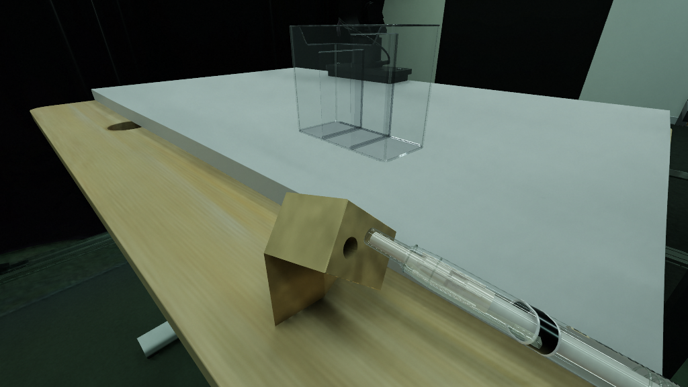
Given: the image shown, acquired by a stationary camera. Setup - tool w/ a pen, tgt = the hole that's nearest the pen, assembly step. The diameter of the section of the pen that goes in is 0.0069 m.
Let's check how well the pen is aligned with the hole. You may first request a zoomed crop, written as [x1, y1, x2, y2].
[310, 160, 460, 310]
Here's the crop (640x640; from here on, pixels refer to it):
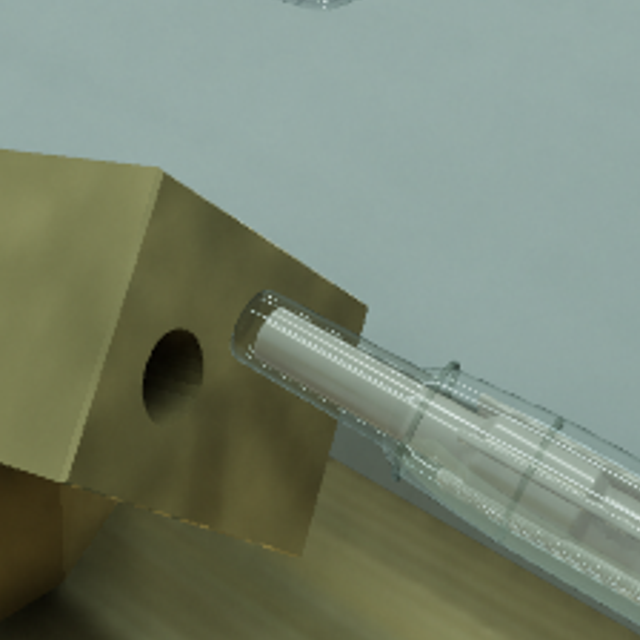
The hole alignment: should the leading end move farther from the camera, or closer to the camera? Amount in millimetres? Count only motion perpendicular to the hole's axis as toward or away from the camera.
Closer, 5 mm
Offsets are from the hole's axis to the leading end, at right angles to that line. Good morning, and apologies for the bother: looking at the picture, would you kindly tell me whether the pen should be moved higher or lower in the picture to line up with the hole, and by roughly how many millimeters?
Lower, by 6 mm
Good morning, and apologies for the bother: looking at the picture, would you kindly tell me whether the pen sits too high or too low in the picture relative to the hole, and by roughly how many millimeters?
Too high, by 6 mm
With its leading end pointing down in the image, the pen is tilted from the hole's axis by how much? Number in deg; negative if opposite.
-17
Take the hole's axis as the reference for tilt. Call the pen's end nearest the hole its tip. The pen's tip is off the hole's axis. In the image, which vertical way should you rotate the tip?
Down
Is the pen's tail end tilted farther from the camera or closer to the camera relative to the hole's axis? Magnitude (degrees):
Farther, 18 degrees
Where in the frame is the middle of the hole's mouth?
(173, 377)
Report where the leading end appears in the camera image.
(246, 320)
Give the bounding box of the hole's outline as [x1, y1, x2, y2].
[142, 328, 203, 426]
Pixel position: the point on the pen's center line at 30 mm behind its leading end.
(578, 507)
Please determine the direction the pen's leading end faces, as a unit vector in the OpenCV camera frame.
[-0.82, -0.42, 0.39]
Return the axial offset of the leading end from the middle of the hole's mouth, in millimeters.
3 mm
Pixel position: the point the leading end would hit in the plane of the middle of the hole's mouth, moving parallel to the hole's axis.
(220, 314)
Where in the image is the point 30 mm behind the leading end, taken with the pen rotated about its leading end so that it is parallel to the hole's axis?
(592, 388)
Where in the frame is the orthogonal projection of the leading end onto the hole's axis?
(200, 384)
